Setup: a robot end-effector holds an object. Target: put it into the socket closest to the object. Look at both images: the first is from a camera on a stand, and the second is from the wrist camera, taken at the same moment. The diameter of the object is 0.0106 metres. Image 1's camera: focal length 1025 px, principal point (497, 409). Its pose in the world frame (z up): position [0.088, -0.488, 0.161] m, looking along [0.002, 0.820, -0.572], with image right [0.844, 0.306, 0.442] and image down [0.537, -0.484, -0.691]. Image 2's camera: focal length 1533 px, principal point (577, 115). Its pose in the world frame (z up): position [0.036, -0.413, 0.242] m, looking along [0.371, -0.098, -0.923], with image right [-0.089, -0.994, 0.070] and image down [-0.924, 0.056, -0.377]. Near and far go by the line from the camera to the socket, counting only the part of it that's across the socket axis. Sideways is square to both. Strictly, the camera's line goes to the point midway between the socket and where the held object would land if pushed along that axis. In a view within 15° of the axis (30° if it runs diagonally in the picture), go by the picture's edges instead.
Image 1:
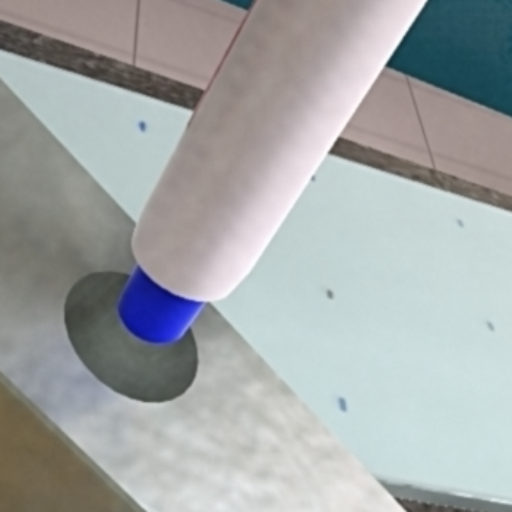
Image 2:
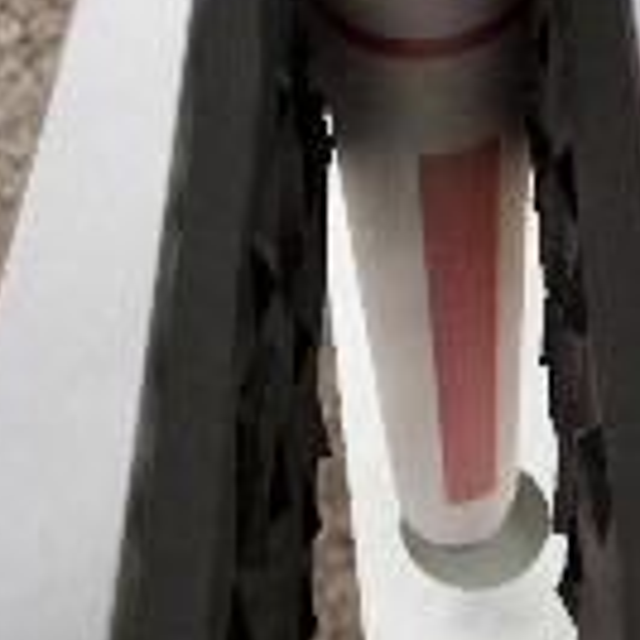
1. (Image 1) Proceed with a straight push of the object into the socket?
No. Tilt the object's rear end 14° down in the image, pivoting on its leading end. Move the object 1.6 mm closer to the camera. Then slide it straight in.
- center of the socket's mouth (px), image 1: (134, 335)
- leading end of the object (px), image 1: (148, 321)
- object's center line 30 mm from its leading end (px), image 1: (294, 76)
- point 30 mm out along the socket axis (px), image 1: (342, 162)
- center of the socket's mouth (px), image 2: (475, 520)
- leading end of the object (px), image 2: (458, 519)
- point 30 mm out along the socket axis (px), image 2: (469, 322)
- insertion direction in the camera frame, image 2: [-0.03, 0.71, 0.70]
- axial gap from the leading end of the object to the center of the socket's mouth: 1.1 mm
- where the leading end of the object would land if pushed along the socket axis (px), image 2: (458, 525)
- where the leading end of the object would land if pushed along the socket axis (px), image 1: (142, 326)
